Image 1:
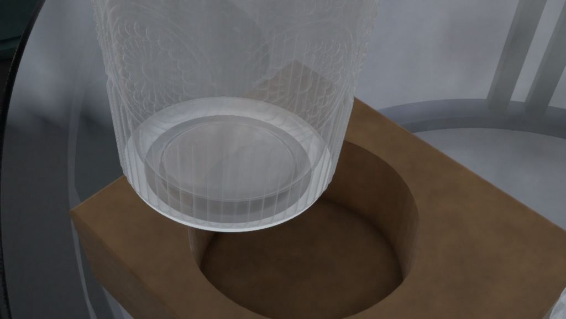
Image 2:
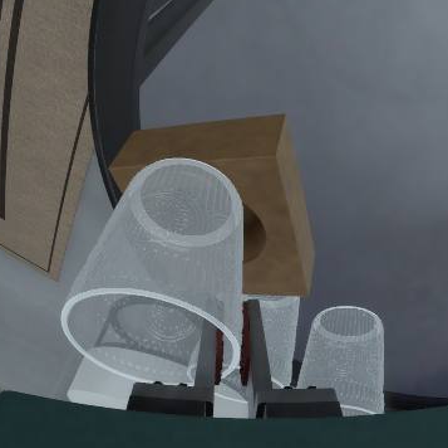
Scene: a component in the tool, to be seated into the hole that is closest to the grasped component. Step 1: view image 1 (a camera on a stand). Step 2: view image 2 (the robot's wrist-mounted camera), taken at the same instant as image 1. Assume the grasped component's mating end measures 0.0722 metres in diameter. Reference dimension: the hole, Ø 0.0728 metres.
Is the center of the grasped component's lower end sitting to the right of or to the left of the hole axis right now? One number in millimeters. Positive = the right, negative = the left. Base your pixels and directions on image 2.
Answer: -20

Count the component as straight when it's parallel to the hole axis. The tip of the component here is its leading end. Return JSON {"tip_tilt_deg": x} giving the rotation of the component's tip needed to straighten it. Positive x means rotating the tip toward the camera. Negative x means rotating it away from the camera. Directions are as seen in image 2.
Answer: {"tip_tilt_deg": 8}

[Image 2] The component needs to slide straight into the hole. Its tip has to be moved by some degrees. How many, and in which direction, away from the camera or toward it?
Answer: 8 degrees, toward the camera.

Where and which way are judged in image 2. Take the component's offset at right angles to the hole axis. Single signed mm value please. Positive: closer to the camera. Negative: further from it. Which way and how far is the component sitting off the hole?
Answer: 22

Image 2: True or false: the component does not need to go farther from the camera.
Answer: False

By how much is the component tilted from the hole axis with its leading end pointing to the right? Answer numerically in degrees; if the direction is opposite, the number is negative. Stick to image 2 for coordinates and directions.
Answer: -7
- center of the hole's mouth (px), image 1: (303, 217)
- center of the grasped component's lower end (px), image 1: (228, 164)
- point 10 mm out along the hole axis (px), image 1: (305, 197)
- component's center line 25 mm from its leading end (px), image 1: (231, 100)
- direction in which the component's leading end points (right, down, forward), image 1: [-0.09, 0.77, 0.63]
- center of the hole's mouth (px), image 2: (209, 230)
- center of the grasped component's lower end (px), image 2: (185, 202)
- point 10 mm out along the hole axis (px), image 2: (205, 242)
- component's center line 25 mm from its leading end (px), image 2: (177, 231)
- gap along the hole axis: 5 mm
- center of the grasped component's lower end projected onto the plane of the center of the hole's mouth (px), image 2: (188, 196)
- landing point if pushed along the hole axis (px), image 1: (229, 174)

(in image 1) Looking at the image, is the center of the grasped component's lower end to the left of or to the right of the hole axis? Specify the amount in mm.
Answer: left, 24 mm
